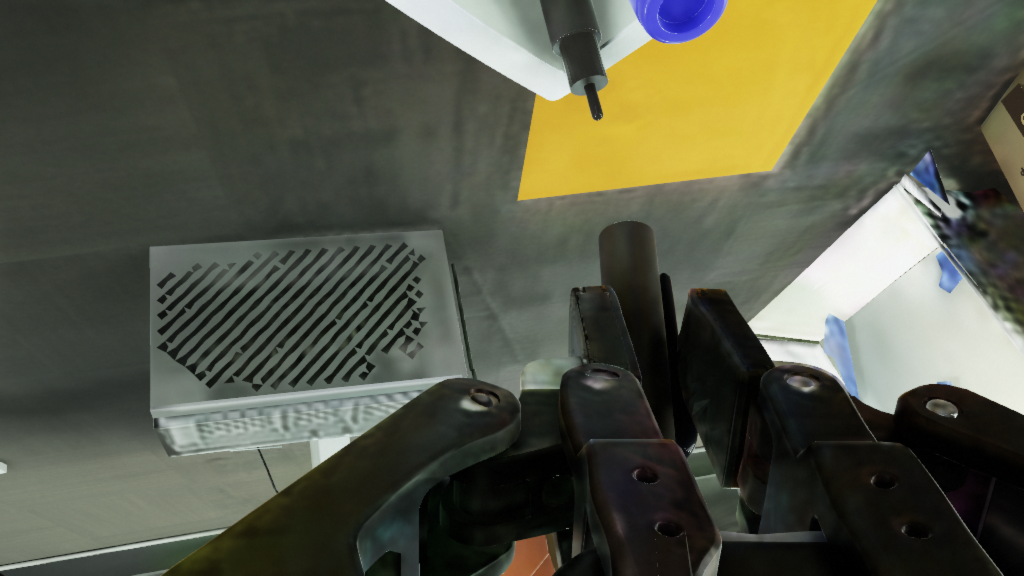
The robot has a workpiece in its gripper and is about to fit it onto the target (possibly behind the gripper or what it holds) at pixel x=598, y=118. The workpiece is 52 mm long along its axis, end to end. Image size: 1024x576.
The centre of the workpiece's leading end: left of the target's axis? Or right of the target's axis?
left

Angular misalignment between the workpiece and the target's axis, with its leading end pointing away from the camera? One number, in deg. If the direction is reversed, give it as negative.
+9

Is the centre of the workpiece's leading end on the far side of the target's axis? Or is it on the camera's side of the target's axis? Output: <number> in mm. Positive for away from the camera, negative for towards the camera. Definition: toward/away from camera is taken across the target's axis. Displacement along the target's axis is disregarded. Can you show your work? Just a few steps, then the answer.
Leading end at [626, 236], target at [598, 118]
Gap along the axis ≈ 29.4 mm
Pushed straight on, it lands at [596, 129]
Its miss has a component of 9.4 px away from the camera
Scale that way ≈ 2.45 px/mm
Offset = 9.4 / 2.45 = 3.8 mm
So: +3.8

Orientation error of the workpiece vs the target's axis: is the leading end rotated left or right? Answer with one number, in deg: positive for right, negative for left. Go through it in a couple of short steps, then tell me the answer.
Leading end at [626, 236]
30 mm back along its center line: [637, 357]
If it were straight, that would be at [661, 362]
The difference has a component of 21.5 px left
At about 4.95 px/mm, that's 21.5 / 4.95 = 4.3 mm
Its back end leans asin(4.3 / 30) = 8° that way, so its leading end points right
So: +8
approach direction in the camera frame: [-0.18, -0.89, 0.43]
